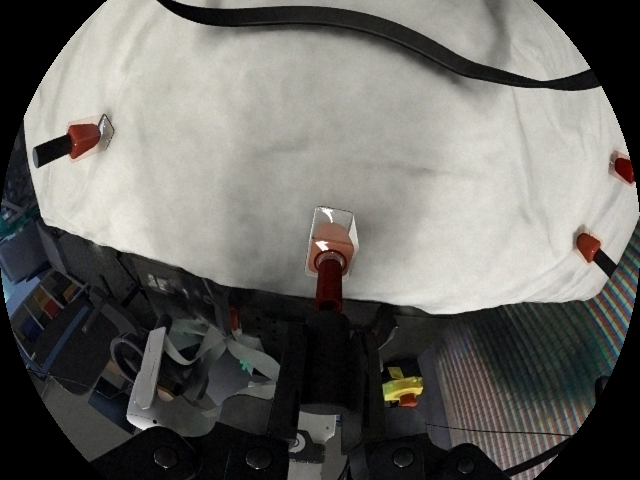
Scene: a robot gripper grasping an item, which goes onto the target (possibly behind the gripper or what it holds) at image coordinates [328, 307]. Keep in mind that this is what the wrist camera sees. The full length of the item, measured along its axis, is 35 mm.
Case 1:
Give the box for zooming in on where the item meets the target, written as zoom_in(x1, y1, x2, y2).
zoom_in(230, 260, 410, 440)
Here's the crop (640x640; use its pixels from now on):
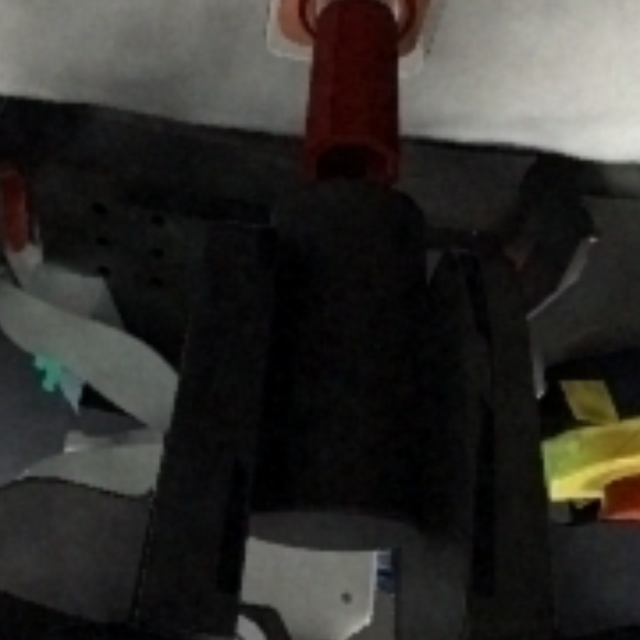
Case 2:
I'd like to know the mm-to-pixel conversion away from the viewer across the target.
5.2
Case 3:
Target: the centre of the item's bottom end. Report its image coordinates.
[348, 223]
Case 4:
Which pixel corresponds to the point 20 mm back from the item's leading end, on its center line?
[338, 389]
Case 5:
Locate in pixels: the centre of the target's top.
[351, 168]
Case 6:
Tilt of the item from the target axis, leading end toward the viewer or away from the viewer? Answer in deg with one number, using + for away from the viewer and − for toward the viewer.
-1
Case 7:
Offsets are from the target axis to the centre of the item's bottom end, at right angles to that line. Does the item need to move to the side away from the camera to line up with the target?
Yes
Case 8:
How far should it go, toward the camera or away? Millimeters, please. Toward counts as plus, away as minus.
-4 mm
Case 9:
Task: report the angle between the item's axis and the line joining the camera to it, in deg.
54 degrees
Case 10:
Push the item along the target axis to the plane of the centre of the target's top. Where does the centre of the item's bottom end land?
[352, 144]
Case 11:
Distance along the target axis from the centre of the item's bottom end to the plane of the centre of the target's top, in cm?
1.2 cm
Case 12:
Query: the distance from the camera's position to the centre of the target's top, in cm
9.8 cm
